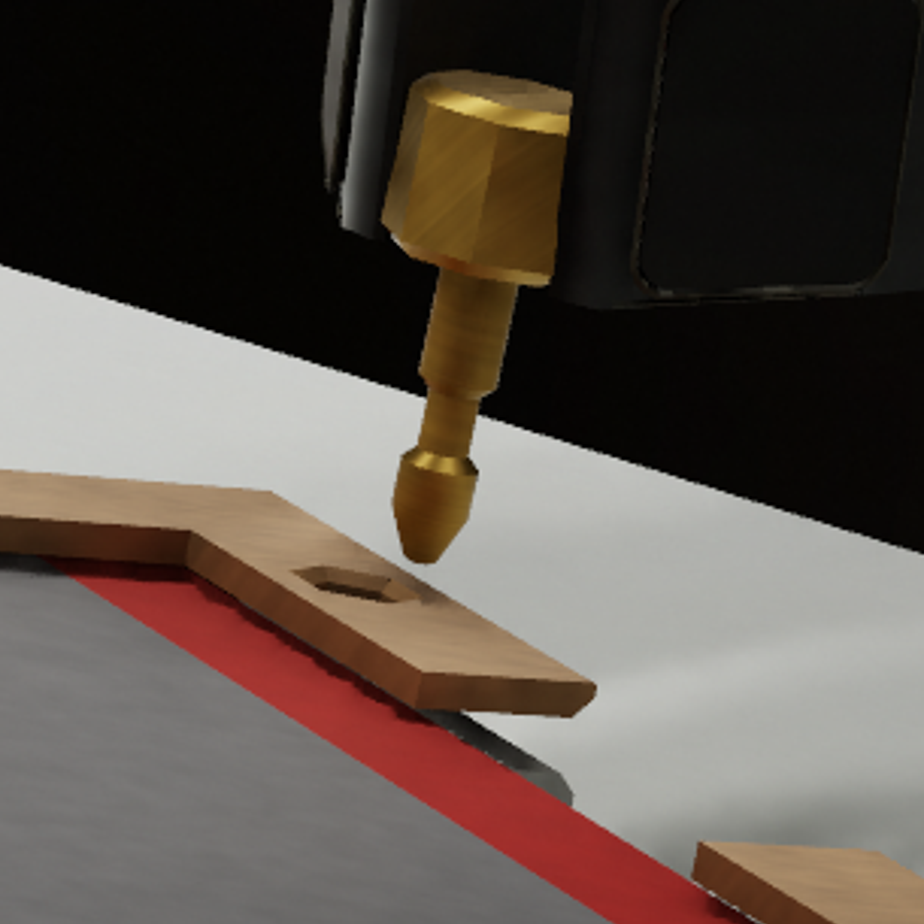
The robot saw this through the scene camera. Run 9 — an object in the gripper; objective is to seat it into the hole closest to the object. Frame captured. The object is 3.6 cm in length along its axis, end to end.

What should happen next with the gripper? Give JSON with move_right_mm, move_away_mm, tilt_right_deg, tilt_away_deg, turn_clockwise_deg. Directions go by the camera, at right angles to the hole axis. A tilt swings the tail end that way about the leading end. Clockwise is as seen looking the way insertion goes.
{"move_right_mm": -4.3, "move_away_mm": -2.2, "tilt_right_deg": 0, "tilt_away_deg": 1, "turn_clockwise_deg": 0}
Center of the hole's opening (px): (356, 584)
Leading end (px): (419, 561)
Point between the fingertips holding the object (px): (496, 94)
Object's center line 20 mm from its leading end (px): (473, 306)
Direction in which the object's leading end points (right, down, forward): [-0.21, 0.95, 0.22]
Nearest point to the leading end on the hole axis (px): (362, 556)
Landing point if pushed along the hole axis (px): (413, 589)
